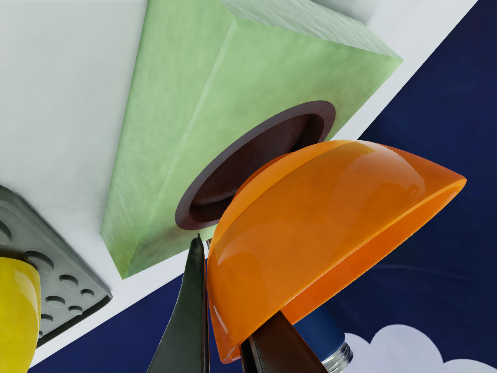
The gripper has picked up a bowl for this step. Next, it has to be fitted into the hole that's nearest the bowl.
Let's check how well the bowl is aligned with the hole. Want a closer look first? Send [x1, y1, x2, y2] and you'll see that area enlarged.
[120, 40, 400, 320]
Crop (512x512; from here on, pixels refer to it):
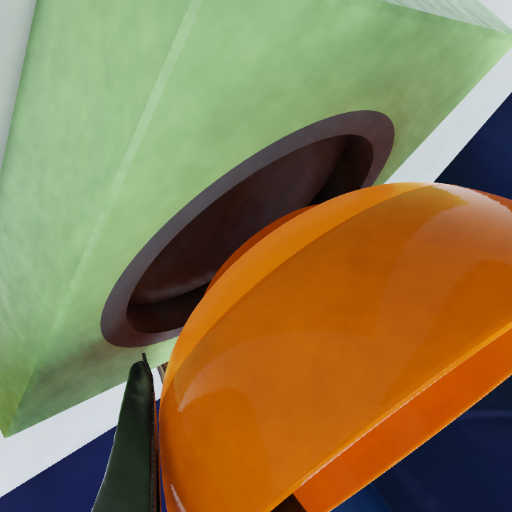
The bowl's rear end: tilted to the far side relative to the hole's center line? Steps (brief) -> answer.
If it were straight, the bowl would be seen about 77° from end-on
It's seen about 64° from end-on
Its rear end leans 77 - 64 = 13° to the near side, so its leading end points to the far side
Final answer: no
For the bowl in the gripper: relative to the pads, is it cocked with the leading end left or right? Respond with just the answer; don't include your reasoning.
left
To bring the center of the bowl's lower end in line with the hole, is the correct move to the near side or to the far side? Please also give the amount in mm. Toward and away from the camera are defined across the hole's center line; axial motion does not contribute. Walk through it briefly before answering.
Leading end at (279, 274), hole at (255, 246)
Gap along the axis ≈ 9.8 mm
Pushed straight in, it lands at (259, 248)
Its miss has a component of 4.2 px to the far side
Scale that way ≈ 1.03 px/mm
Offset = 4.2 / 1.03 = 4.1 mm
Final answer: near side, 4.1 mm
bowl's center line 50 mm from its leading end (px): (397, 421)
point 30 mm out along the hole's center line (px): (320, 330)
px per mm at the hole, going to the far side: 1.1
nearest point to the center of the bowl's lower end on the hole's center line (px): (276, 272)
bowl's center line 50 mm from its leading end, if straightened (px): (394, 423)
